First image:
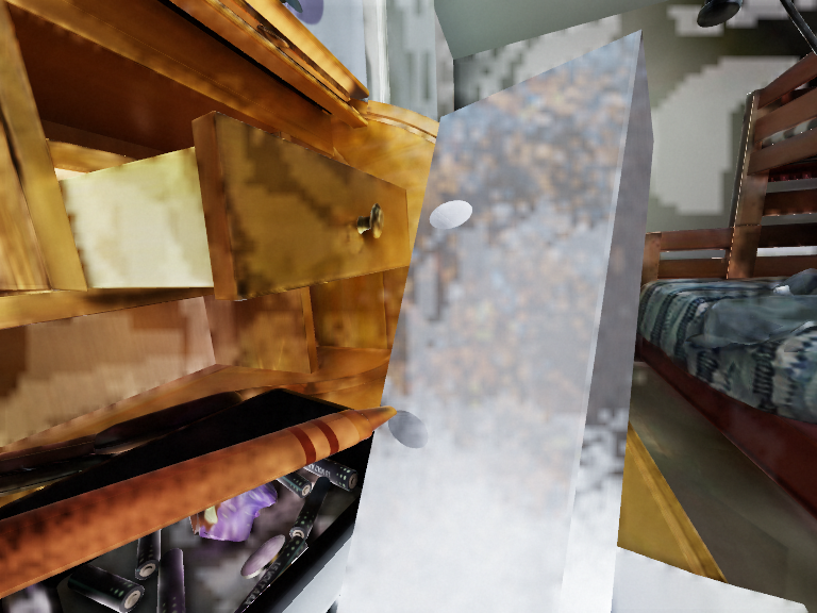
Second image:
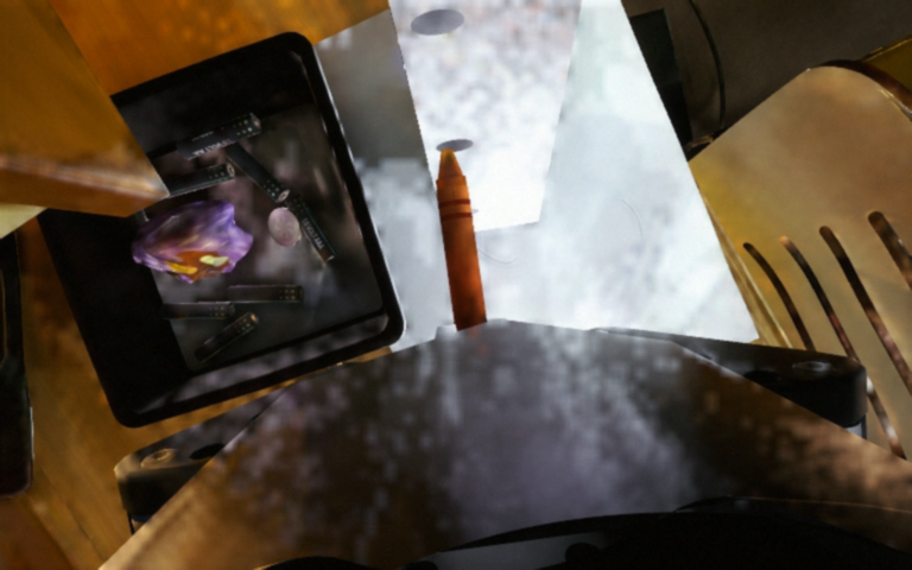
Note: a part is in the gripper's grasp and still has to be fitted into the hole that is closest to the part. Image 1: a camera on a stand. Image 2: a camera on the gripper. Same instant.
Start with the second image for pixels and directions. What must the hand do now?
Tilt the part's tail end 14 deg towards the camera, pivoting on its leading end. Shift the part 3.1 mm right and 3.8 mm away from the camera. Then slide it straight in.
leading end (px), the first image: [392, 410]
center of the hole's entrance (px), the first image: [406, 428]
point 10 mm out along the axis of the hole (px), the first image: [378, 432]
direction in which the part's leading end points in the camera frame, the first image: [0.70, -0.02, 0.72]
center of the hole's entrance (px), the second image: [454, 145]
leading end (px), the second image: [446, 149]
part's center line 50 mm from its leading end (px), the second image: [465, 285]
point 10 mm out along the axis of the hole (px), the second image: [458, 169]
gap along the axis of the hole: 3.4 mm
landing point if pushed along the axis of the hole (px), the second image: [445, 141]
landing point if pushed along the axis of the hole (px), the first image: [401, 409]
